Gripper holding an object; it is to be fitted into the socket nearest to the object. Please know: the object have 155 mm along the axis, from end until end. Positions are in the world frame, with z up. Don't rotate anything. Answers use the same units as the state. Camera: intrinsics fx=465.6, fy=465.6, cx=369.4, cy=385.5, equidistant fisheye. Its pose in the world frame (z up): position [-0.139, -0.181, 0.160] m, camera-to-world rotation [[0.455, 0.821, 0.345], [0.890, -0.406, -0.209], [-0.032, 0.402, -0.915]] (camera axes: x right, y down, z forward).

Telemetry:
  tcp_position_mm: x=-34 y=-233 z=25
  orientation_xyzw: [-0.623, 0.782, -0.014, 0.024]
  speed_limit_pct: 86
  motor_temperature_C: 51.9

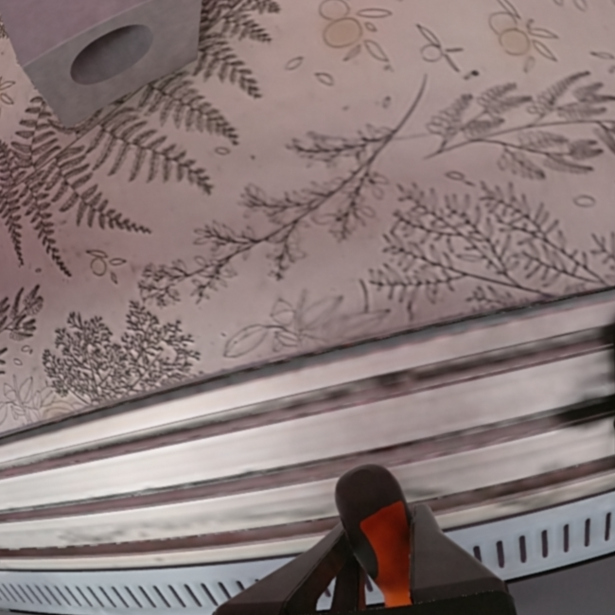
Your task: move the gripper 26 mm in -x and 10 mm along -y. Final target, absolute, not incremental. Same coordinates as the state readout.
x=-60 y=-243 z=25
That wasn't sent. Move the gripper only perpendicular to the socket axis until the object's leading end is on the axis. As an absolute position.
x=-34 y=-235 z=26
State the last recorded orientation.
[-0.623, 0.782, -0.014, 0.024]
